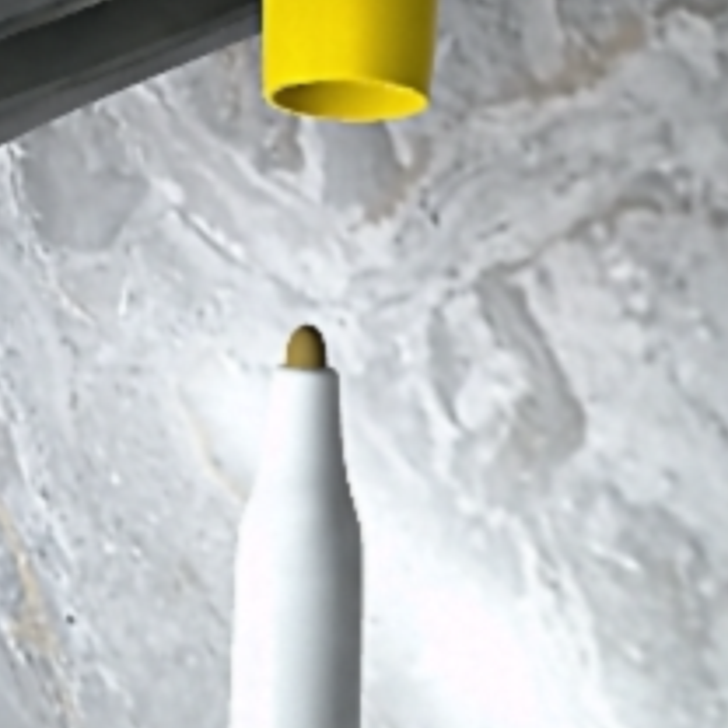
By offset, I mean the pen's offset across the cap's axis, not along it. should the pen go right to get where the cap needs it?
yes
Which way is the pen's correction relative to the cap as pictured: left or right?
Right
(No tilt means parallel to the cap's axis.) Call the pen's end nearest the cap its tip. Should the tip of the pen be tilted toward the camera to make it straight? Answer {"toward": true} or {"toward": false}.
{"toward": false}
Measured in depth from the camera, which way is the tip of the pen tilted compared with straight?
Toward the camera
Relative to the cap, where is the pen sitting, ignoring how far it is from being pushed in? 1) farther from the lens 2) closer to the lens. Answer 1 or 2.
2
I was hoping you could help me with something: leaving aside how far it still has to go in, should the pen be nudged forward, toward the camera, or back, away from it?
back
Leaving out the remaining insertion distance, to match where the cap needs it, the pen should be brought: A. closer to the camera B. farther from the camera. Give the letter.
B
